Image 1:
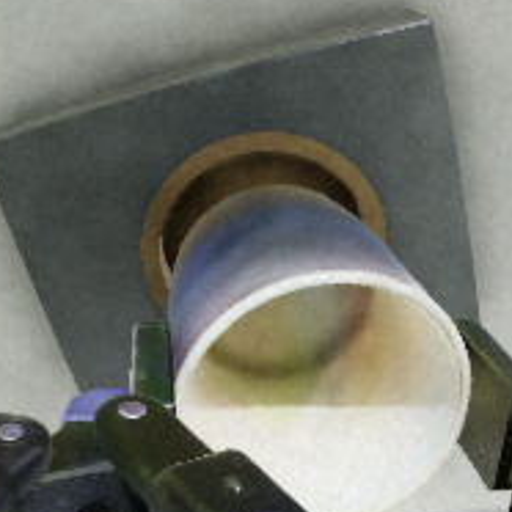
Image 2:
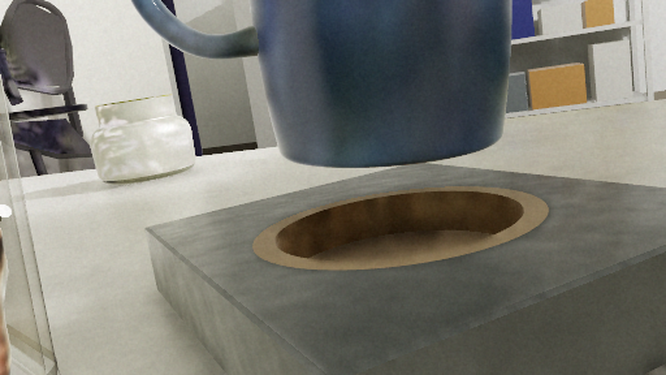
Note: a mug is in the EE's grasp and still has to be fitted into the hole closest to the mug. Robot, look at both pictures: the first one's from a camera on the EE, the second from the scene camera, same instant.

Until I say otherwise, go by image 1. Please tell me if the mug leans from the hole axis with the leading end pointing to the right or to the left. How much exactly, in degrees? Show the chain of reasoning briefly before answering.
Leading end at (272, 278)
50 mm back along its center line: (309, 374)
If it were straight, that would be at (293, 383)
The difference has a component of 17.8 px to the right
At about 4.66 px/mm, that's 17.8 / 4.66 = 3.8 mm
Its back end leans asin(3.8 / 50) = 4° that way, so its leading end points to the left
=> 4° left
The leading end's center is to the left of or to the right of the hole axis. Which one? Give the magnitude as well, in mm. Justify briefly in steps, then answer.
Leading end at (272, 278), hole at (265, 252)
Gap along the axis ≈ 19.2 mm
Pushed straight in, it lands at (266, 249)
Its miss has a component of 1.7 px to the right
Scale that way ≈ 3.42 px/mm
Offset = 1.7 / 3.42 = 0.5 mm
=> 0.5 mm right
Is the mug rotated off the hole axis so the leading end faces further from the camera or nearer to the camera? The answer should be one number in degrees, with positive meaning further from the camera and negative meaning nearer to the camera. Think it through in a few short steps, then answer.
Leading end at (272, 278)
50 mm back along its center line: (309, 374)
If it were straight, that would be at (293, 383)
The difference has a component of 5.1 px nearer to the camera
At about 3.85 px/mm, that's 5.1 / 3.85 = 1.3 mm
Its back end leans asin(1.3 / 50) = 1° that way, so its leading end points further from the camera
=> 1
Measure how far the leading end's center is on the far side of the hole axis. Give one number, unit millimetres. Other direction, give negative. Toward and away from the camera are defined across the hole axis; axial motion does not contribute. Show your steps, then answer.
Image 1: leading end at (272, 278), hole at (265, 252)
Image 2: leading end at (389, 144), hole at (396, 220)
Let g be the gap along the axis, d the offset away from image 1's camera, and s the offset to the right in image 1
s ≈ 0.5 mm
In image 1 it looks 7.4 mm out along the axis: 0.42 g + 0.91 d = 7.4
In image 2 it looks 18.6 mm out along the axis: 0.97 g - 0.11 d - 0.22 s = 18.6
Solving: g = 19.2 mm, d = -0.7 mm
=> -0.7
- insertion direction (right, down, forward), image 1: [0.06, -0.48, 0.87]
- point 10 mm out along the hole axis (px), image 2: (390, 181)
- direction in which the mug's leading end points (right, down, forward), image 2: [0.10, 0.97, 0.24]
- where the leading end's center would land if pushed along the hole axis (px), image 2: (399, 219)
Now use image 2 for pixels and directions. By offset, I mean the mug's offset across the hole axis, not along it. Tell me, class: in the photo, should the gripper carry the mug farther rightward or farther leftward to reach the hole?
It should carry it farther leftward.
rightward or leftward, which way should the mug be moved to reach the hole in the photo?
leftward
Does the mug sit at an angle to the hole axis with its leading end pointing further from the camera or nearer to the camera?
further
